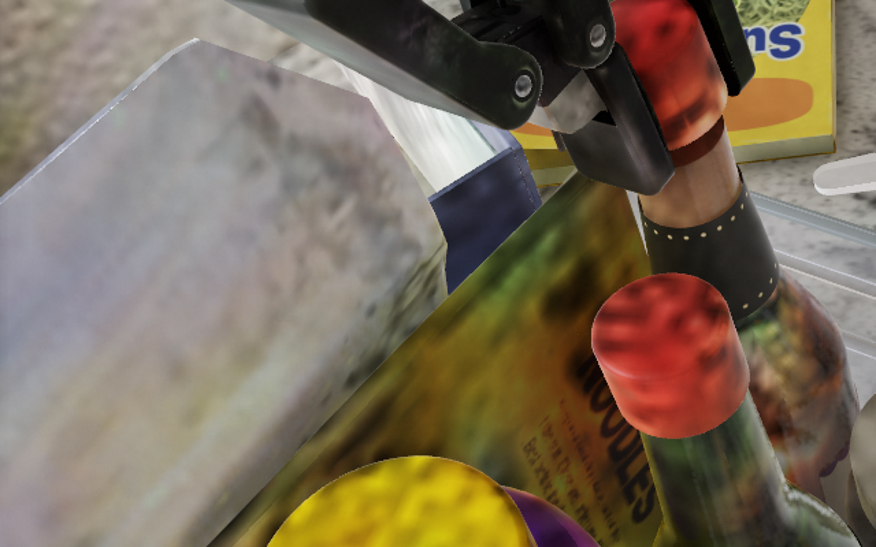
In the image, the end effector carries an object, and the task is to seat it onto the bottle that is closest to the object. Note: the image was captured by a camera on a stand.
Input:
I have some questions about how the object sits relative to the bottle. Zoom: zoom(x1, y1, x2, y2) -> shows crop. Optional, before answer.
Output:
zoom(600, 0, 800, 200)
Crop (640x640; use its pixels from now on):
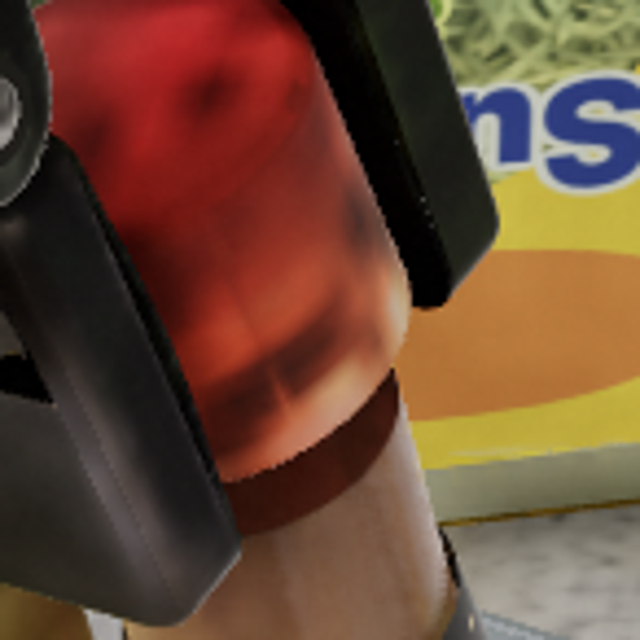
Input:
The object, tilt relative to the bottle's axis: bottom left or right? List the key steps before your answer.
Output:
Bottom at (211, 347)
20 mm back along its center line: (115, 112)
If it were straight, that would be at (139, 107)
The difference has a component of 24.6 px left
At about 16.79 px/mm, that's 24.6 / 16.79 = 1.5 mm
Its rear end leans asin(1.5 / 20) = 4° that way, so its bottom points right
Answer: Right
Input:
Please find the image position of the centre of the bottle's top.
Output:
(233, 422)
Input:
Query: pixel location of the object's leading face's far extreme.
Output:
(174, 223)
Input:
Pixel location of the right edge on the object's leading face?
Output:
(407, 274)
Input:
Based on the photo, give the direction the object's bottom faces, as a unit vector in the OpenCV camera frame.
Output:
[0.38, 0.64, 0.67]
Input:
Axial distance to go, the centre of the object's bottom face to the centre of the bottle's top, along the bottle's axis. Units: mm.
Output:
6.4 mm
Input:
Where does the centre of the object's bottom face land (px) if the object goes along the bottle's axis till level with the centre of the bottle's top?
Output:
(232, 419)
